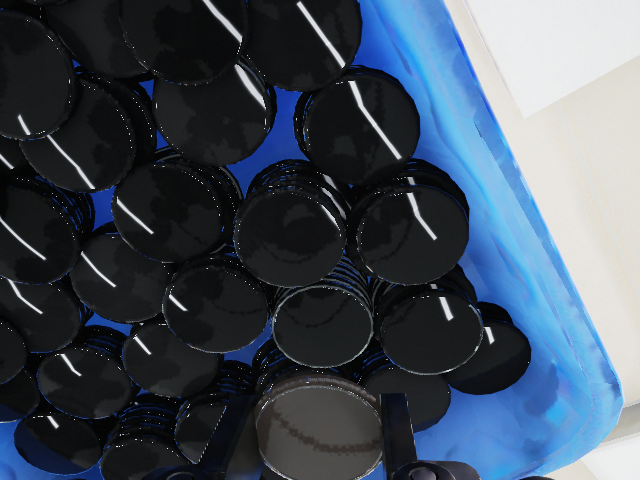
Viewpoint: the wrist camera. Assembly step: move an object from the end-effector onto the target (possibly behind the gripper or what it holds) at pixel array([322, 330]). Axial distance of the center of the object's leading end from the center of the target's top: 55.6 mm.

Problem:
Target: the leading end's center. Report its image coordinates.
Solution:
(320,428)

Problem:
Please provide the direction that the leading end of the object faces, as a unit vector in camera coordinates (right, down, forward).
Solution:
[0.07, -0.44, 0.89]

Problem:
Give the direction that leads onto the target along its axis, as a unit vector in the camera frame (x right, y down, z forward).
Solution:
[-0.01, -0.47, 0.88]

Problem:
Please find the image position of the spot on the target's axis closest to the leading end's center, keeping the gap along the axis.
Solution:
(325,454)

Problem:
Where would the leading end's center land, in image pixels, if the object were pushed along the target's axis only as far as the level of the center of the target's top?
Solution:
(318,308)

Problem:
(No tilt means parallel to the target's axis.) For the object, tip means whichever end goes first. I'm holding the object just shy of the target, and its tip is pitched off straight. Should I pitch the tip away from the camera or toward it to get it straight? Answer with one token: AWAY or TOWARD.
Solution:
TOWARD

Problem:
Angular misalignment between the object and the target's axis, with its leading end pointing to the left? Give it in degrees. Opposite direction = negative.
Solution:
-4

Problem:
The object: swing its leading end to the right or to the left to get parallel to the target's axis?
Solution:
Left

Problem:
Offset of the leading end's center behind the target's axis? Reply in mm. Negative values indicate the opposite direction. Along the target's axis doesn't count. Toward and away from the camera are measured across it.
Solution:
-9

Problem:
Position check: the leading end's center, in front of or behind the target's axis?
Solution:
In front

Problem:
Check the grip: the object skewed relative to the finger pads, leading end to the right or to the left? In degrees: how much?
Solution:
0°
